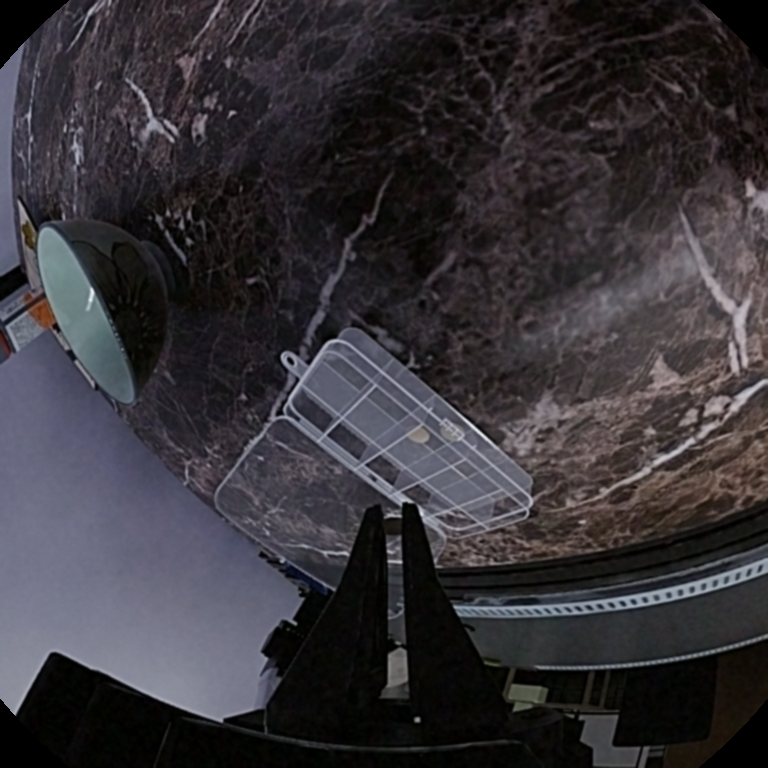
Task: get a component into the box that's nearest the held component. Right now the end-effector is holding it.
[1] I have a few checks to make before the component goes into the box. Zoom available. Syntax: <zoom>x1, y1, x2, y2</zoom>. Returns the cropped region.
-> <zoom>360, 390, 530, 560</zoom>
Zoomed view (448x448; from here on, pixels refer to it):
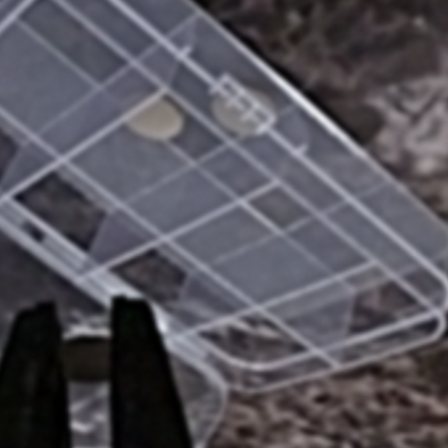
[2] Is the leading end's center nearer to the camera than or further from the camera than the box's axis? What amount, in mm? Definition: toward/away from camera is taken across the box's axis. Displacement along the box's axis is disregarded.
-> 0.4 mm further
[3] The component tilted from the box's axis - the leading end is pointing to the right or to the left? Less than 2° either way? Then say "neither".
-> left
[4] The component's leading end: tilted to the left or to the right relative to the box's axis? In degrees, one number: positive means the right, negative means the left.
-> -22.1
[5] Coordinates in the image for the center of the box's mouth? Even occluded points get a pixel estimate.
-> [165, 171]
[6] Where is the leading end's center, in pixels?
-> [89, 342]
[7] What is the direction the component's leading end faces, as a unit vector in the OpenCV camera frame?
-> [0.00, -0.68, 0.73]
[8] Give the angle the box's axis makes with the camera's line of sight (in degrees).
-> 52.2
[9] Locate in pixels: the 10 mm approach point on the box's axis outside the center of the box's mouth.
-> [147, 215]
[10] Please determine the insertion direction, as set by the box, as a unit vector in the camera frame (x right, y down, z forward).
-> [0.38, -0.59, 0.71]
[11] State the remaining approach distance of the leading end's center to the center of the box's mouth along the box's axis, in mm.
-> 35.1 mm
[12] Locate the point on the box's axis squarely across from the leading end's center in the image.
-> [91, 341]
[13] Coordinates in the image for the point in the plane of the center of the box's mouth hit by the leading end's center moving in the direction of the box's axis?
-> [164, 171]
